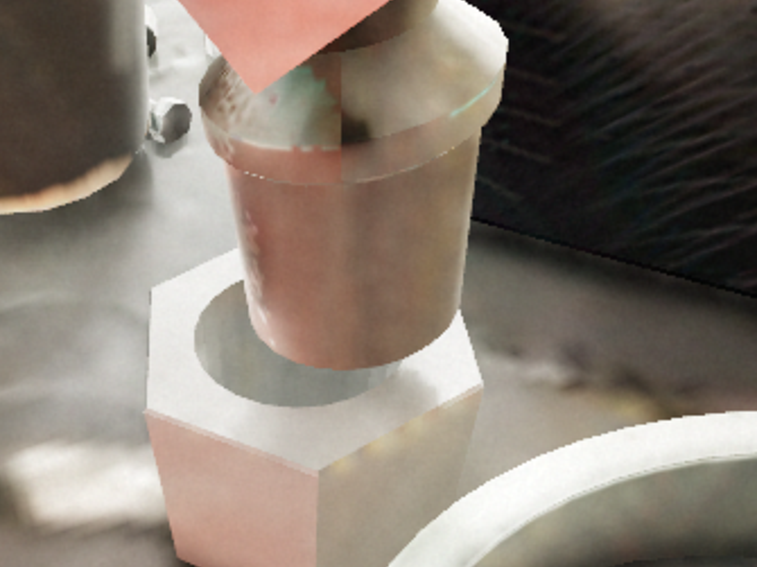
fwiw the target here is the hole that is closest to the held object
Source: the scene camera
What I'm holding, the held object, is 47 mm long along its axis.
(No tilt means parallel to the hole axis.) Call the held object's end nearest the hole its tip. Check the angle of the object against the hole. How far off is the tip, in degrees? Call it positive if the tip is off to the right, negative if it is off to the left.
+4°
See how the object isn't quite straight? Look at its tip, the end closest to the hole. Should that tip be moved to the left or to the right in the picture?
Left
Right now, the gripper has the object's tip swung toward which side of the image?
Right
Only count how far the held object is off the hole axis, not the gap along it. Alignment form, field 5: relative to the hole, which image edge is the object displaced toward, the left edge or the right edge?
Right edge
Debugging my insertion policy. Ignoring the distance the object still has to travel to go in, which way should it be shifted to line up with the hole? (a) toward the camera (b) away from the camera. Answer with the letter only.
b
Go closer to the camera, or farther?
Farther.
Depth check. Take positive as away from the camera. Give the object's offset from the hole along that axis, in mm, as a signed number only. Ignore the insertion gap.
-6.7
